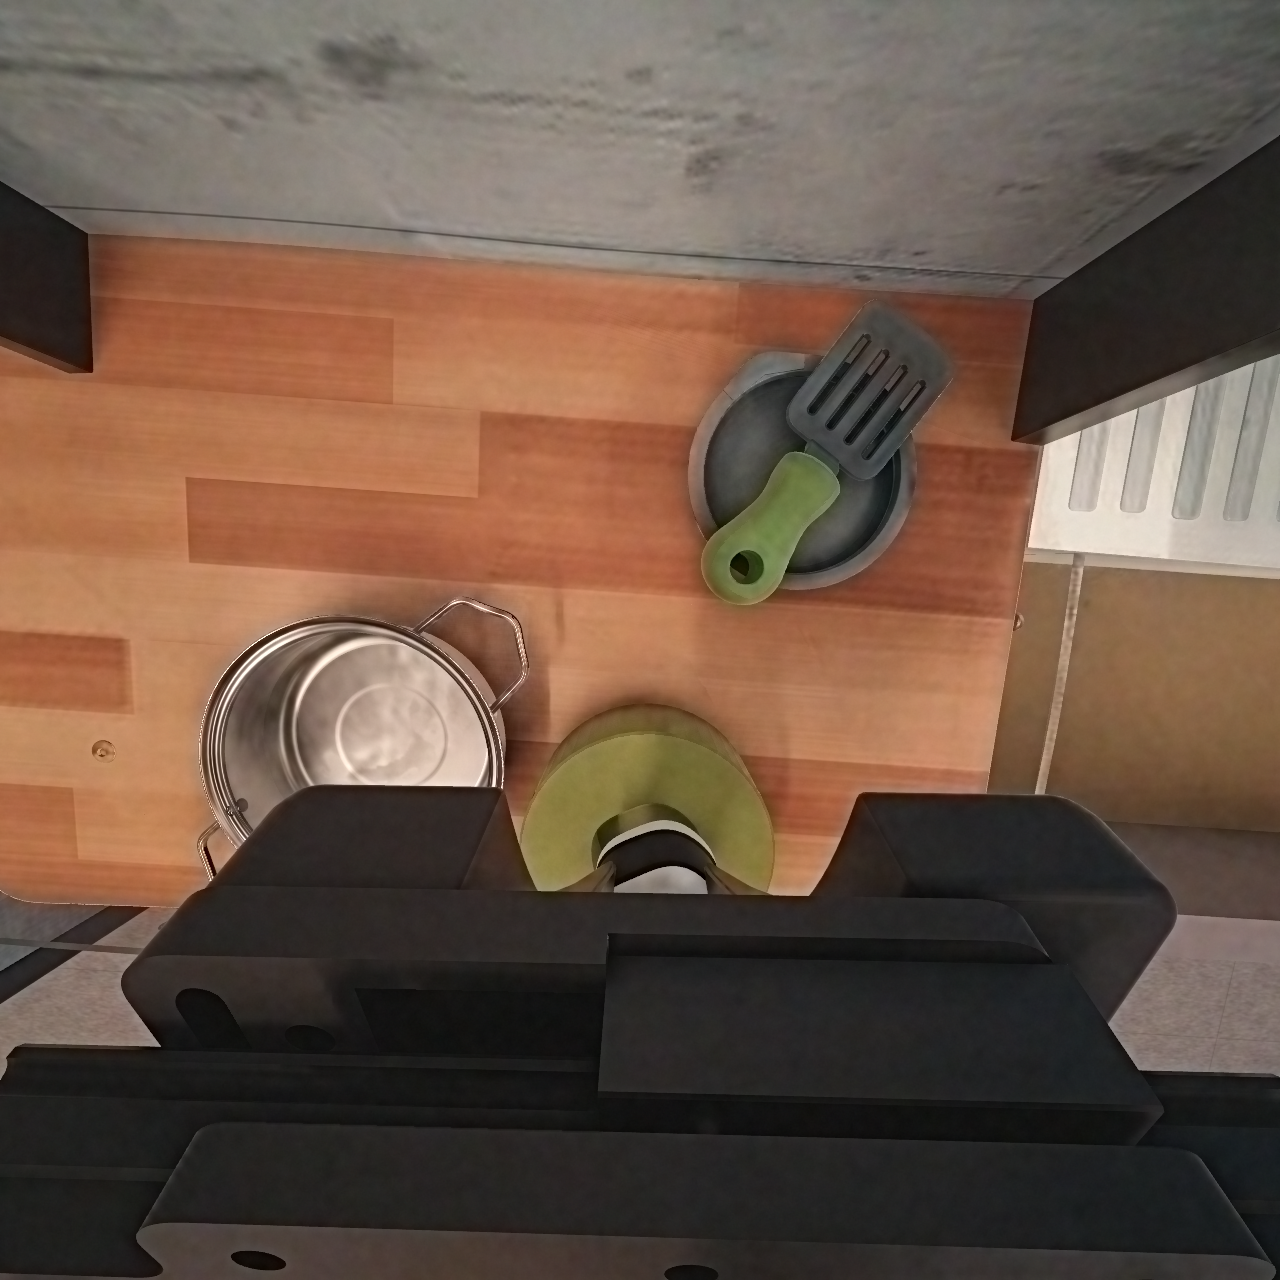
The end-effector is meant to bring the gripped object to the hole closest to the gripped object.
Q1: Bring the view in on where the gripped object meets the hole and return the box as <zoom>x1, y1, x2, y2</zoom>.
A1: <zoom>550, 670, 790, 910</zoom>
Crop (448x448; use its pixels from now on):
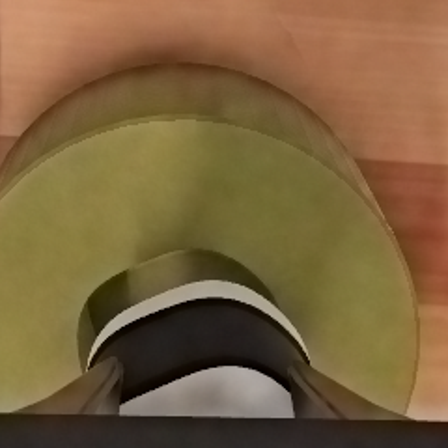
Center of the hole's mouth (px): (181, 347)
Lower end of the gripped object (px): (198, 377)
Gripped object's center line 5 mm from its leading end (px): (199, 395)
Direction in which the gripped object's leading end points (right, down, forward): [0.00, -0.13, 0.99]
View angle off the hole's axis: 29°
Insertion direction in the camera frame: [0.00, -0.14, 0.99]
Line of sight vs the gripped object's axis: 31°
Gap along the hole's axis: 14.2 mm
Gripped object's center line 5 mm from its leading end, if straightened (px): (199, 396)
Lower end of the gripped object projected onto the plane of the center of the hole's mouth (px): (195, 332)
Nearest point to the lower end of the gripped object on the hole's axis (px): (182, 394)
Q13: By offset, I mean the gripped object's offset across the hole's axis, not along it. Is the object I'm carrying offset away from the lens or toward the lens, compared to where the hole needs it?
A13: It's offset toward the lens.
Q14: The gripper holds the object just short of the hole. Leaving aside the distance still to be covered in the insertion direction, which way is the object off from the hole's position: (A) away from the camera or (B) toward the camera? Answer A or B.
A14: B
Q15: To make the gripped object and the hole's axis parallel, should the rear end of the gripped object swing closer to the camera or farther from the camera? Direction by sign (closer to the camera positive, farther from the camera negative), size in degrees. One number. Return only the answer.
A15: 0
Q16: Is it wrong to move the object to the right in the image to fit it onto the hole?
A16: Yes
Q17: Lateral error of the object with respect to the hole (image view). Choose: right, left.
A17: Right
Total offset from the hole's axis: 3.8 mm
